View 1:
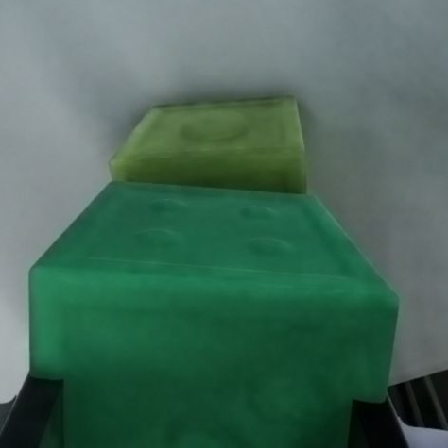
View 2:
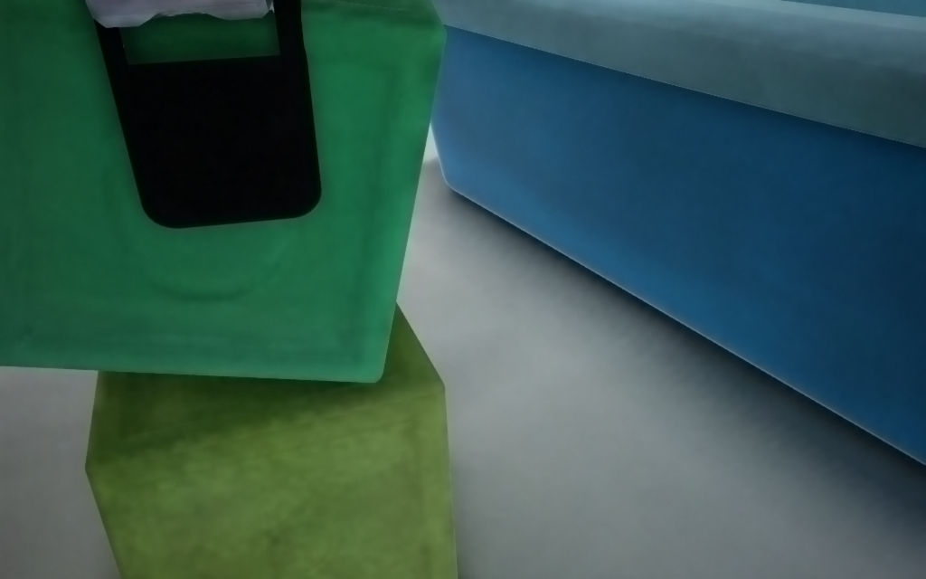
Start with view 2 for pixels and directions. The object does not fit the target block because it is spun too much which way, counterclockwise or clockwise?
clockwise
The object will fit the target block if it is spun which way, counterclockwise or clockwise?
counterclockwise
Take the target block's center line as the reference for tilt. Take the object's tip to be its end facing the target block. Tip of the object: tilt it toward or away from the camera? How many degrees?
Toward, 8°
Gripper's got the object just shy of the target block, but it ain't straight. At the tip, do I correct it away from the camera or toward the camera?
Toward
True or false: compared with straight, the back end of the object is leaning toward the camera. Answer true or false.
true
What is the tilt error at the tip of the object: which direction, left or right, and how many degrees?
Left, 12°
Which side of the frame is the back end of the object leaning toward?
Right
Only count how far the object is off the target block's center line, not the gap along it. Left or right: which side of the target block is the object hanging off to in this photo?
left
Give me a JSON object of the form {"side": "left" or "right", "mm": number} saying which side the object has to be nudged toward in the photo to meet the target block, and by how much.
{"side": "right", "mm": 5.1}
